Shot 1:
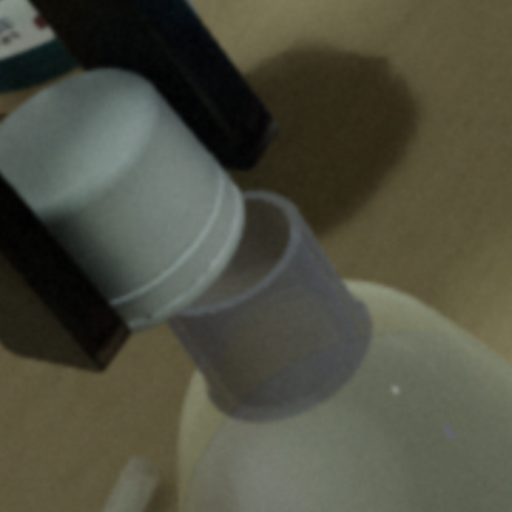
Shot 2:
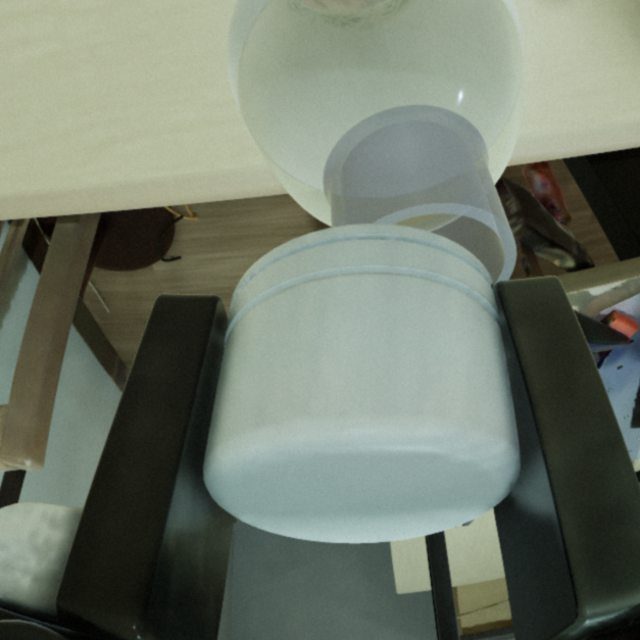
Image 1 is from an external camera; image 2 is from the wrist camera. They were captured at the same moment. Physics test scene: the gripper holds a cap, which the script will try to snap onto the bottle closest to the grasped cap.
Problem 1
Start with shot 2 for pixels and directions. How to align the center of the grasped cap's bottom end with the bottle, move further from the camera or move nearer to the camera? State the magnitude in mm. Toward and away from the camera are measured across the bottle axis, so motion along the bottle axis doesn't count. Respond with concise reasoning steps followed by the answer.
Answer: Shot 2: leading end at (363, 319), bottle at (426, 274)
Shot 1: leading end at (149, 254), bottle at (220, 251)
Let g be the gap along the axis, d the offset away from shot 2's camera, and s the offset to the right in shot 2
s ≈ -8.6 mm
In shot 2 it looks 3.7 mm out along the axis: 0.76 g + 0.65 d + 0.05 s = 3.7
In shot 1 it looks 4.8 mm out along the axis: 0.8 g - 0.46 d + 0.38 s = 4.8
Solving: g = 8.2 mm, d = -3.3 mm
Final answer: Further, 3.3 mm

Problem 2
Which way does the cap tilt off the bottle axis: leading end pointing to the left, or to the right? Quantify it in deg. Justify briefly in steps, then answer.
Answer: Leading end at (363, 319)
20 mm back along its center line: (367, 473)
If it were straight, that would be at (378, 475)
The difference has a component of 9.6 px to the left
At about 10.41 px/mm, that's 9.6 / 10.41 = 0.9 mm
Its rear end leans asin(0.9 / 20) = 3° that way, so its leading end points to the right
Final answer: Right, 3 degrees

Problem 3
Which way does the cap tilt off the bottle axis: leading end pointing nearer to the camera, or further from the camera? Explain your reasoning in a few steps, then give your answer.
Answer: If it were straight, the cap would be seen about 53° from end-on
It's seen about 50° from end-on
Its rear end leans 53 - 50 = 3° nearer to the camera, so its leading end points further from the camera
Final answer: Further
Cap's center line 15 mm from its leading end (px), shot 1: (94, 182)
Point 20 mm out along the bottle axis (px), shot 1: (160, 151)
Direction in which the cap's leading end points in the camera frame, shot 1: [0.52, 0.66, 0.54]
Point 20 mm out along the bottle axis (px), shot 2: (453, 406)
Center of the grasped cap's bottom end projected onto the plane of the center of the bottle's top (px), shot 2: (358, 269)
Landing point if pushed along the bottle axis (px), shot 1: (174, 294)

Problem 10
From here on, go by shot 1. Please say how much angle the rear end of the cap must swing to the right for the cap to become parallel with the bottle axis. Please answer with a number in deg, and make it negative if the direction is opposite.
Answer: 4

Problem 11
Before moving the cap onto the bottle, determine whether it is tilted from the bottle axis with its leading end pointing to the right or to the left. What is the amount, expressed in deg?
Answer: Right, 4 degrees

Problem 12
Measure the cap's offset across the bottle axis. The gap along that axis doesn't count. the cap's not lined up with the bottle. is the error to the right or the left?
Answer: to the left

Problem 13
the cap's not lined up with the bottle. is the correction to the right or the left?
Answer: to the right
